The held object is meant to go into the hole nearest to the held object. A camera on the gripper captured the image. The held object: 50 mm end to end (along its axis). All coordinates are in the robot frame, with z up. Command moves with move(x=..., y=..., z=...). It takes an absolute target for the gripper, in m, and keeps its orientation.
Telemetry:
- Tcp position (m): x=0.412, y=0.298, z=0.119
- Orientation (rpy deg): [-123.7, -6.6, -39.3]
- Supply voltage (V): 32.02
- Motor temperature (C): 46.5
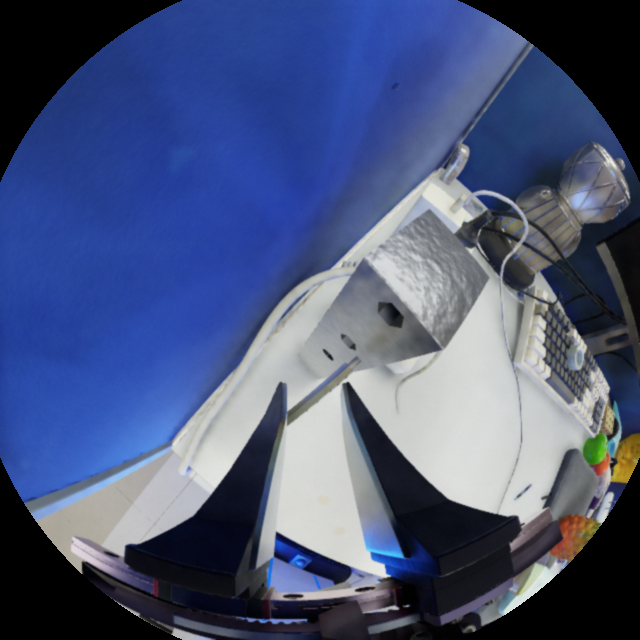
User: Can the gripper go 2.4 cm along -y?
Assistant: move(x=0.412, y=0.274, z=0.119)
